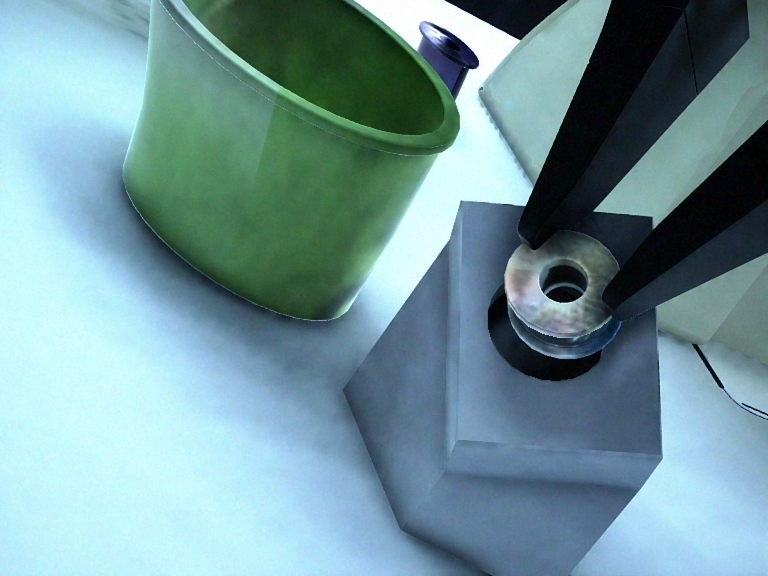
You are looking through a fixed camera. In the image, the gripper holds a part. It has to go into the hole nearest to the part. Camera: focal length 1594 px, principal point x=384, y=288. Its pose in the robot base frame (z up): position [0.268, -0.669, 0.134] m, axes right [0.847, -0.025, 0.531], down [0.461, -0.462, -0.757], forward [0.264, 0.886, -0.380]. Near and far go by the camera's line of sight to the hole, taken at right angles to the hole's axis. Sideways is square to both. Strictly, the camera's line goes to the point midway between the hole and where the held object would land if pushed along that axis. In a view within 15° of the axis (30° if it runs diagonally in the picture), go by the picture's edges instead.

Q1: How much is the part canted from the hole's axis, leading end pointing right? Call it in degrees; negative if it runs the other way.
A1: 7.5

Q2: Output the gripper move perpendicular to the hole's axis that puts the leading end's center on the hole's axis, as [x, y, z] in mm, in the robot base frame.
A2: [-1.7, -1.3, -1.9]

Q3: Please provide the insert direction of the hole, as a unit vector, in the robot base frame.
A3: [0.36, 0.59, -0.73]

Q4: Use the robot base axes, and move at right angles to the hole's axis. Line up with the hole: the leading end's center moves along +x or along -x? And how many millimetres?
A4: -x, 1.7 mm

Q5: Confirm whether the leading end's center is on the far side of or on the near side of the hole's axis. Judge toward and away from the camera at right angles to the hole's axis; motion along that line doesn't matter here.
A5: Far side

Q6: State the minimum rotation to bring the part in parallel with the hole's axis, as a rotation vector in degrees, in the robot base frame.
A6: [-2, 7, 4]

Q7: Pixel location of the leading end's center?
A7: x=564, y=307

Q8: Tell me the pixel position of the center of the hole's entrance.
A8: x=548, y=324

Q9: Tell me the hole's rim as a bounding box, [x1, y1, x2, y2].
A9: [487, 269, 609, 380]

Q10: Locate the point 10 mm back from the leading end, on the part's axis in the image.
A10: x=568, y=284

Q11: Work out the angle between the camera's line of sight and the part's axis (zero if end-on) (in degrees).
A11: 26.3 degrees

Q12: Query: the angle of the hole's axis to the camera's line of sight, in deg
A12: 27.7 degrees

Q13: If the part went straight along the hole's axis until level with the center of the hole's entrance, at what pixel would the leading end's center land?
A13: x=560, y=317

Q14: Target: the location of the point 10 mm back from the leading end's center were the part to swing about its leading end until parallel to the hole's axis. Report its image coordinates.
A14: x=575, y=284
